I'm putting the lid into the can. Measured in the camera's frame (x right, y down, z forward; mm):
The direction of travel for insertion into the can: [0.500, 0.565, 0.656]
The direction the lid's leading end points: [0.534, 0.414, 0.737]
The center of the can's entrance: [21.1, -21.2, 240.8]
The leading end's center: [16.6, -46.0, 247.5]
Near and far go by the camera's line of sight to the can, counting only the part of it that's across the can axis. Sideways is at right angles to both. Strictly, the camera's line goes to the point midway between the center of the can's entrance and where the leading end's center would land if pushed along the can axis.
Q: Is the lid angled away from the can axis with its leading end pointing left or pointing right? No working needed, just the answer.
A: right
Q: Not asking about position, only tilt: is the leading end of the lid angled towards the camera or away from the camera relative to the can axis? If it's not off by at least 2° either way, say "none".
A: away
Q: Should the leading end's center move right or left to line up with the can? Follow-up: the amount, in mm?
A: left, 9.2 mm
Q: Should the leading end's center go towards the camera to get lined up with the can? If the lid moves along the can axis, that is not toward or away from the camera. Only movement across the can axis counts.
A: yes
